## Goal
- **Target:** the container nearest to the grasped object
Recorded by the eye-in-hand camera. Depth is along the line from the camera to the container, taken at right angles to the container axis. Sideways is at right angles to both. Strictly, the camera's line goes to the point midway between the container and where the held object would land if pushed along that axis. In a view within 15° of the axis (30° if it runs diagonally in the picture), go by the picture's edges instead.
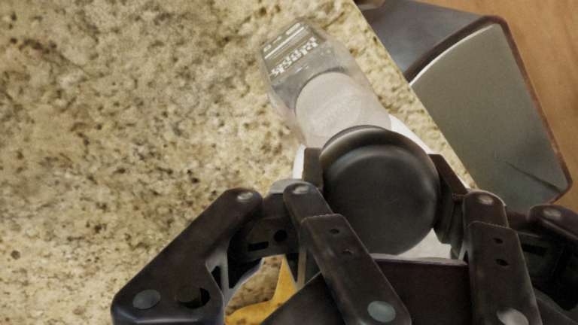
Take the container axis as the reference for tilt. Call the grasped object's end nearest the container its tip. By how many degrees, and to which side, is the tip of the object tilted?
2° to the right
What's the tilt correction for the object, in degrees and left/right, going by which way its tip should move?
2° left
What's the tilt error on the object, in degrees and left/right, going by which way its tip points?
2° right
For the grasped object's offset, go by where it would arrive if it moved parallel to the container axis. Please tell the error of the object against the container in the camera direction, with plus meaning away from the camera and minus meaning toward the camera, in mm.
+14.5 mm
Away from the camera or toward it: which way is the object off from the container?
away
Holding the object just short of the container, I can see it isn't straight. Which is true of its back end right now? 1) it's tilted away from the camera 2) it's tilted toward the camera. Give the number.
2
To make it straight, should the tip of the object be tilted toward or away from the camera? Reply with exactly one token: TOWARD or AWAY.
TOWARD
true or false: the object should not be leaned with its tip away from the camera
true
